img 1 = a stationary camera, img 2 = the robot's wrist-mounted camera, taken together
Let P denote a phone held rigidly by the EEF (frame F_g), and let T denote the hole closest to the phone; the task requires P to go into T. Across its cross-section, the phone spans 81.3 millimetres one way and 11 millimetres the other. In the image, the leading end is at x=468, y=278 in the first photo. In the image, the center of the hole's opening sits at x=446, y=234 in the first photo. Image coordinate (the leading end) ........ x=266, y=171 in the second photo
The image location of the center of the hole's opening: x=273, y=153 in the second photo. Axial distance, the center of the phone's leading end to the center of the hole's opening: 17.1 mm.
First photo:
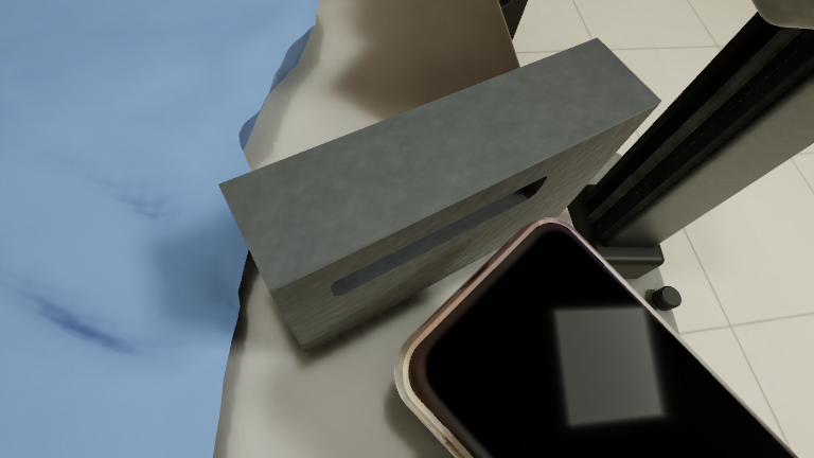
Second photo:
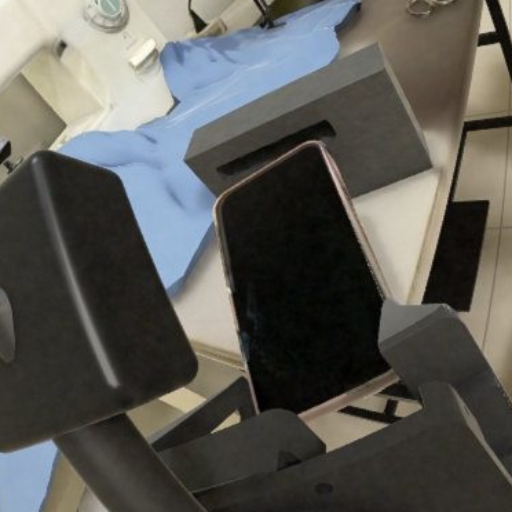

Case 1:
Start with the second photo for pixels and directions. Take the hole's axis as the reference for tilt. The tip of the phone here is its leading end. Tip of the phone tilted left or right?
Left
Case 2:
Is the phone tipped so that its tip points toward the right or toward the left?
Its tip points toward the left.
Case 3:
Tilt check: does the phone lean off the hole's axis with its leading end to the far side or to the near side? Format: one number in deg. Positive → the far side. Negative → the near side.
+3
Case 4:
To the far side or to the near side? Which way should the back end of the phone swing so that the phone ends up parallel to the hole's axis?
far side
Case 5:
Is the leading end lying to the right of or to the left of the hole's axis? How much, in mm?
left, 3 mm
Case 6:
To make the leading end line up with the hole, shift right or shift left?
right
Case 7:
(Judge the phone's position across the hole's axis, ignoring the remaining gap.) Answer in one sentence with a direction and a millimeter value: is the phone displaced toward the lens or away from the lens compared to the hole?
It is displaced 1 mm away from the lens.
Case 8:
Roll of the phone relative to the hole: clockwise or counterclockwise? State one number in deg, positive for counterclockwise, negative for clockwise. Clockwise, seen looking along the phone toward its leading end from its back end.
0
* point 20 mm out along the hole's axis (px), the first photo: x=479, y=283
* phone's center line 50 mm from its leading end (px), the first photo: x=582, y=399
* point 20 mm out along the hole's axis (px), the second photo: x=270, y=174
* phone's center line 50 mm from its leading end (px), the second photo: x=283, y=230
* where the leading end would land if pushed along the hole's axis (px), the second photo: x=269, y=153
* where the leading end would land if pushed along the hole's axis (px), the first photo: x=440, y=236
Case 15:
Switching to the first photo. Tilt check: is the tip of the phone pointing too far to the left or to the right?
left
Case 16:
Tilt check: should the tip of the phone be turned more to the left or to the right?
right
